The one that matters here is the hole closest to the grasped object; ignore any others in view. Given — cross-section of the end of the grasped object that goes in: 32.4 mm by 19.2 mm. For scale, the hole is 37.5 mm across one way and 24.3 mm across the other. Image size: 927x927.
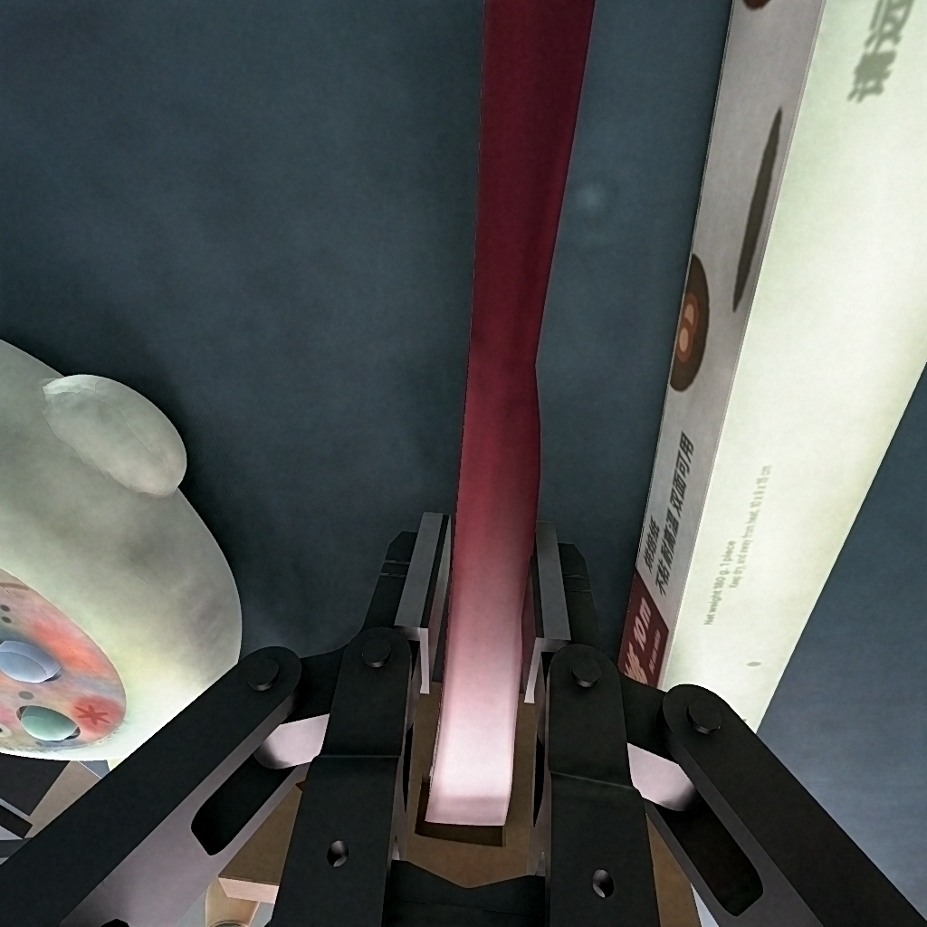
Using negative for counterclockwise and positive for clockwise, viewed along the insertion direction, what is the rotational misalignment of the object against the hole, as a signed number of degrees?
-3.2°

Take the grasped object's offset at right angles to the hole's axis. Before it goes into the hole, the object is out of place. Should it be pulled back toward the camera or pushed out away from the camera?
Pulled back

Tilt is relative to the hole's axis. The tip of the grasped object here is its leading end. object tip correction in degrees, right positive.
-3.1

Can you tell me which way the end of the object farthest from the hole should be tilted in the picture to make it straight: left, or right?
Right

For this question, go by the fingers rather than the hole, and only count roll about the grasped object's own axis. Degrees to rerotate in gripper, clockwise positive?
+3.0°
